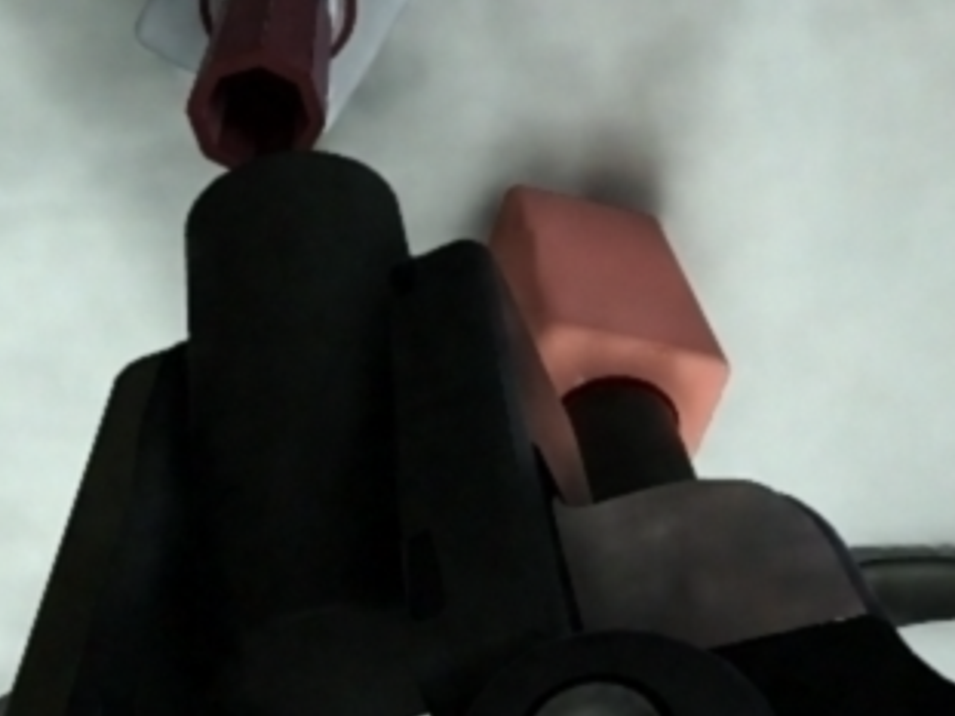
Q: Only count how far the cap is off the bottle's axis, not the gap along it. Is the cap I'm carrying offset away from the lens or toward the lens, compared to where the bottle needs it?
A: It's offset away from the lens.

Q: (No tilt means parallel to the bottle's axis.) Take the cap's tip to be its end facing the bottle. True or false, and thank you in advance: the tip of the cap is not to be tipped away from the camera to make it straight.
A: False

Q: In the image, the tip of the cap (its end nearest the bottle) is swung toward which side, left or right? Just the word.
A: left

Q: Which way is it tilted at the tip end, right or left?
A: left

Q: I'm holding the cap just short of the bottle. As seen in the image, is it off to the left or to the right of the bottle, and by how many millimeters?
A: To the right, 4.5 mm

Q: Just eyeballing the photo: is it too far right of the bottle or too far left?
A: It's too far right.

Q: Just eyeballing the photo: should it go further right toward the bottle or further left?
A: It should go further left.
